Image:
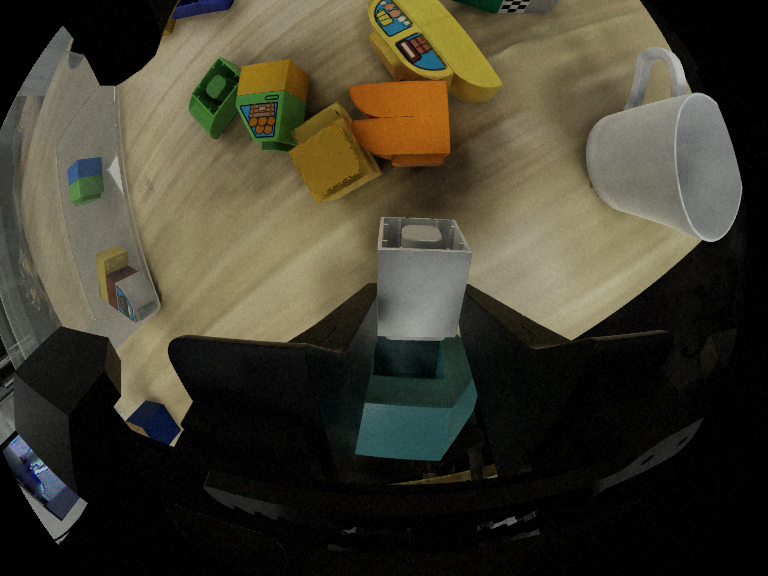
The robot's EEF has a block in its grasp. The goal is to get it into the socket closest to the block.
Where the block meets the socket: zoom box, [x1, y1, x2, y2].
[270, 200, 530, 460]
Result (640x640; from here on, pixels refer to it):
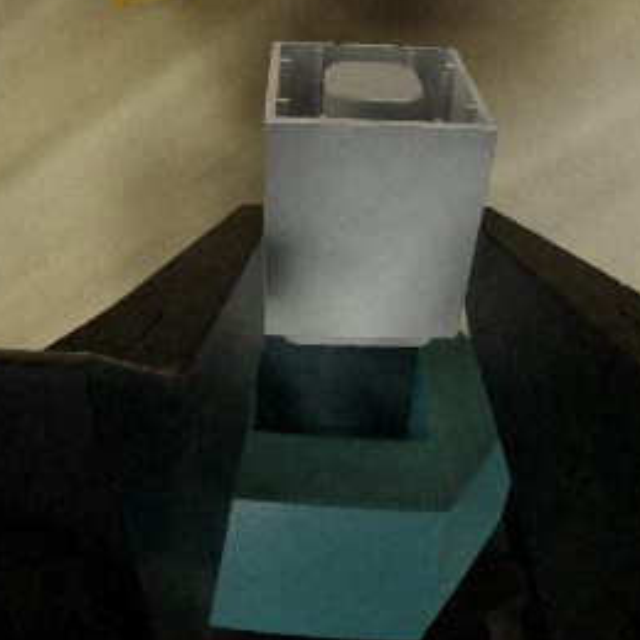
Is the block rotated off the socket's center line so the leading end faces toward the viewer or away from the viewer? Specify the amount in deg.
Away, 12 degrees
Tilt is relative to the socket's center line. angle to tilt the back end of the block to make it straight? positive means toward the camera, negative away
-12°
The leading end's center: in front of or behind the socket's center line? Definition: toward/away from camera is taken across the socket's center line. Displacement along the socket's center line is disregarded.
Behind
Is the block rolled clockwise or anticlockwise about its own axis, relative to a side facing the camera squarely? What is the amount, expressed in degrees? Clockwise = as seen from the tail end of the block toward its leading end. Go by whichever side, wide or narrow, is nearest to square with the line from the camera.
Anticlockwise, 7 degrees
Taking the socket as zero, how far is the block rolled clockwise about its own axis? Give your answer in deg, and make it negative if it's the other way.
-5
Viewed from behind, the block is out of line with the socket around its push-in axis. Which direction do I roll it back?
Clockwise
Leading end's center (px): (354, 297)
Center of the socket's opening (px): (332, 378)
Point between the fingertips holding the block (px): (356, 236)
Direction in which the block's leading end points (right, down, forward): [-0.01, 0.83, 0.56]
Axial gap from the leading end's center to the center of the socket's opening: 15.9 mm
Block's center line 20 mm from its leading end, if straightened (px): (360, 194)
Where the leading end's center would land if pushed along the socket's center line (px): (350, 368)
